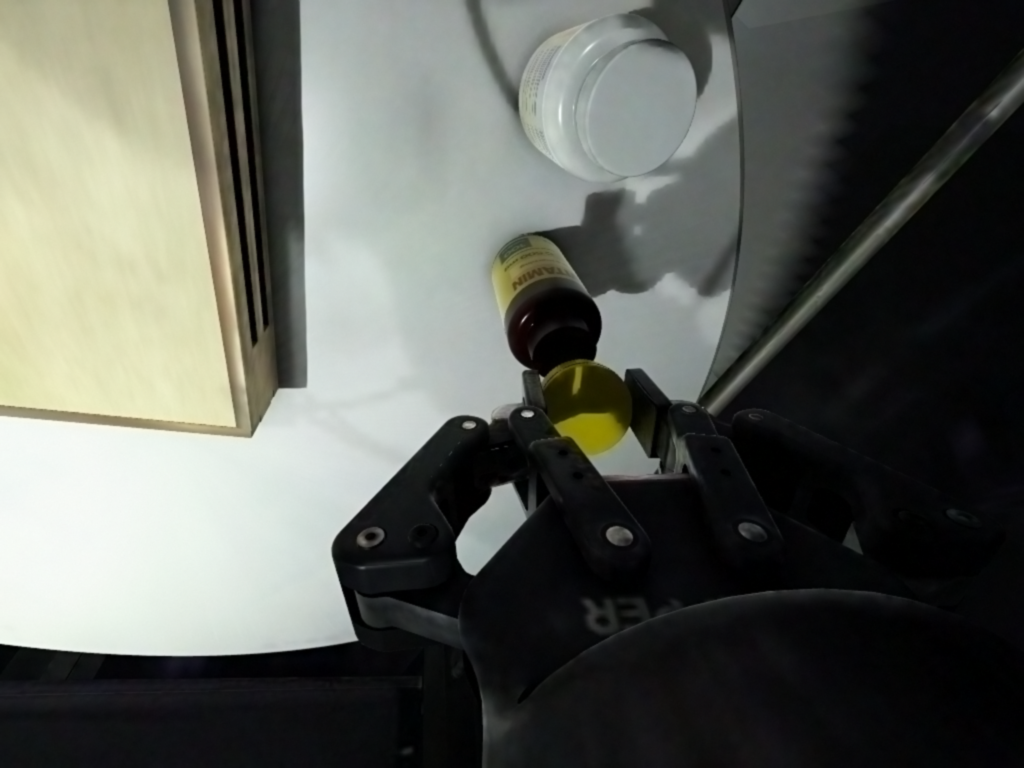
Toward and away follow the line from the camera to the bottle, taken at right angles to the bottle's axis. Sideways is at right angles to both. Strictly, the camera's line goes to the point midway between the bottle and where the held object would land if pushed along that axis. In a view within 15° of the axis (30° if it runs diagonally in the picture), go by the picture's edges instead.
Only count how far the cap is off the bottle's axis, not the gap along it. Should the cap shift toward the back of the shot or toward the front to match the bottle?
Toward the front
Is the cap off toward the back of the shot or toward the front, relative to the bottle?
Toward the back
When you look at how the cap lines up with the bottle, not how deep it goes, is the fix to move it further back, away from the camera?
No
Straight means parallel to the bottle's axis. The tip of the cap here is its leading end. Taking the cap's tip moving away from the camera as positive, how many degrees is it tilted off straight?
28°
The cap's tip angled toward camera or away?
away
